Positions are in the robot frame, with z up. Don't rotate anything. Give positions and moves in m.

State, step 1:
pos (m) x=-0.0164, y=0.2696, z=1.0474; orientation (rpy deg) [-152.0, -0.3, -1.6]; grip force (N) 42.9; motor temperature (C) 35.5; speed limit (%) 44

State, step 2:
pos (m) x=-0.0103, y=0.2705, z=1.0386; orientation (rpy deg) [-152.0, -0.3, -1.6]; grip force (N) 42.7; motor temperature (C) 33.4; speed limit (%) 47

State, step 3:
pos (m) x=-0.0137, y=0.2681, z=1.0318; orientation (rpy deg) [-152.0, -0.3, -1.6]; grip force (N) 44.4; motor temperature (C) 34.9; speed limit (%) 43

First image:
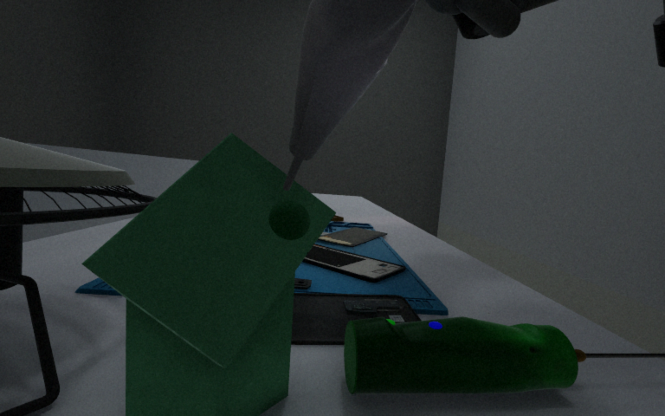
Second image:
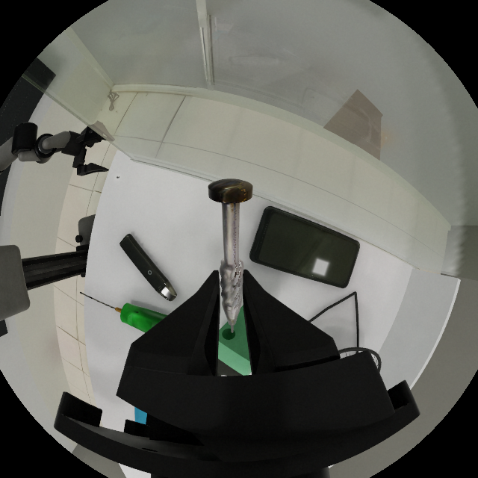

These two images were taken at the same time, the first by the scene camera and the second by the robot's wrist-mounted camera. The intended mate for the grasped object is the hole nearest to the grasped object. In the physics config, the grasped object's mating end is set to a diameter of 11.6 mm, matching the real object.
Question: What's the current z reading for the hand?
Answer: 1.0318
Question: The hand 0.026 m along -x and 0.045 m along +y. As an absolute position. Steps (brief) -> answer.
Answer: Now at x=-0.0137, y=0.2681, z=1.0318
Move by x=-0.0260, y=0.0450, z=0.0000
x: -0.0137 - 0.0260 = -0.0397
y: 0.2681 + 0.0450 = 0.3131
z: 1.0318 + 0.0000 = 1.0318
Answer: x=-0.0397, y=0.3131, z=1.0318
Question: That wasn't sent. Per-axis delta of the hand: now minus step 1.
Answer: x=0.0027, y=-0.0015, z=-0.0156
